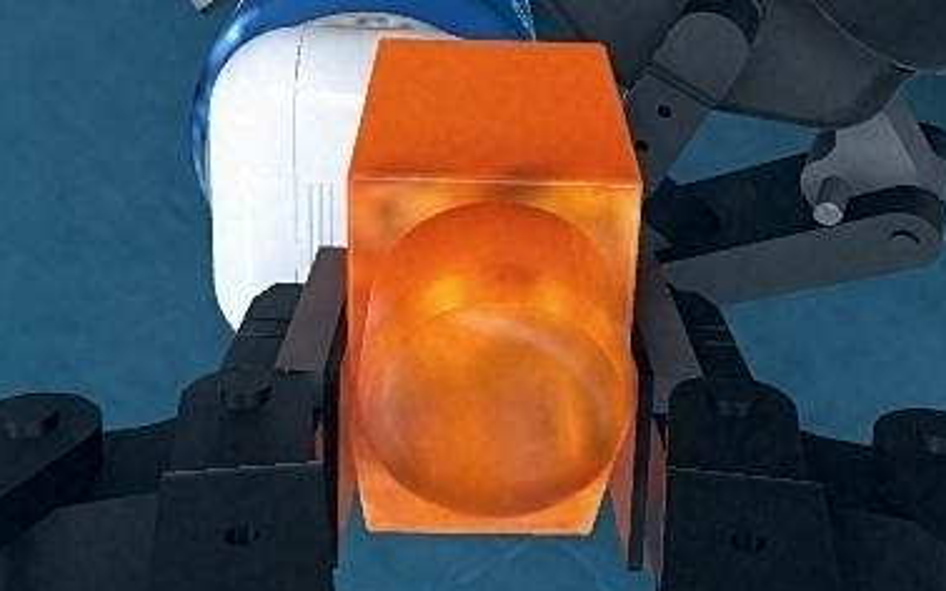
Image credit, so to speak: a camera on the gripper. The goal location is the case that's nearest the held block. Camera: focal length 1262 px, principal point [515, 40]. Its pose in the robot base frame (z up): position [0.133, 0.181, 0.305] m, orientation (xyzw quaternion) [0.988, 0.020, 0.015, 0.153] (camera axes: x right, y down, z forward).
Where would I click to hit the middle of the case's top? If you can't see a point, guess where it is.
[355, 227]

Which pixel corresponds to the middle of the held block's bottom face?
[485, 249]

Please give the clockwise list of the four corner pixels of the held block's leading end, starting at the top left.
[378, 36], [606, 42], [580, 438], [378, 435]

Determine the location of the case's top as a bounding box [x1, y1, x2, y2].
[235, 91, 475, 354]

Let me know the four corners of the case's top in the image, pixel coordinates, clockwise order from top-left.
[235, 91], [475, 100], [466, 354], [241, 348]

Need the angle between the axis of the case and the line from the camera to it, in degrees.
27

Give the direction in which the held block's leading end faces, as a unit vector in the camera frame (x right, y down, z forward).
[-0.02, -0.33, 0.94]

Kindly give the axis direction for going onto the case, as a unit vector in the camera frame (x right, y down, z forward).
[-0.02, -0.30, 0.95]

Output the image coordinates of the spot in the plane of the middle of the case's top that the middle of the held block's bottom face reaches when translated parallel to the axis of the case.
[485, 211]

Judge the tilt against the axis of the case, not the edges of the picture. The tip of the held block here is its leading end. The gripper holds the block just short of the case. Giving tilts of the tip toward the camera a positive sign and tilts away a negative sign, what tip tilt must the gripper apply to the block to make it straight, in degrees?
-2°

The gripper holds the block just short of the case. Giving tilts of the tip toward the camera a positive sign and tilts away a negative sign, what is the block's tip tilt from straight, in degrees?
+2°

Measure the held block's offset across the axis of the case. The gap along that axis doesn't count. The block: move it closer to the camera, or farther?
Farther

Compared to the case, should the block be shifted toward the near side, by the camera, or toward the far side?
Toward the far side, 4.7 mm.

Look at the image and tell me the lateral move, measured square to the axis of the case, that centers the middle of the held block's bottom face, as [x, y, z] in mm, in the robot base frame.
[-19.0, -3.2, 0.0]

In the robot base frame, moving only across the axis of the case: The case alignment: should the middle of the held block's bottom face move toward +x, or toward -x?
-x

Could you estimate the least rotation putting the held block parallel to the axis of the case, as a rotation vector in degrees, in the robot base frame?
[-2, 0, 0]

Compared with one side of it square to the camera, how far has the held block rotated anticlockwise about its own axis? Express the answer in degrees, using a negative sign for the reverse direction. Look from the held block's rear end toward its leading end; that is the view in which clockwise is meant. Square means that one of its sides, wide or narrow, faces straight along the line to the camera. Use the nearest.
-2

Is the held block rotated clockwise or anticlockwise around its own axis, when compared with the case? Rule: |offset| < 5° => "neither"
neither

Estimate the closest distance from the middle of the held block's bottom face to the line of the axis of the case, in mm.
19.3
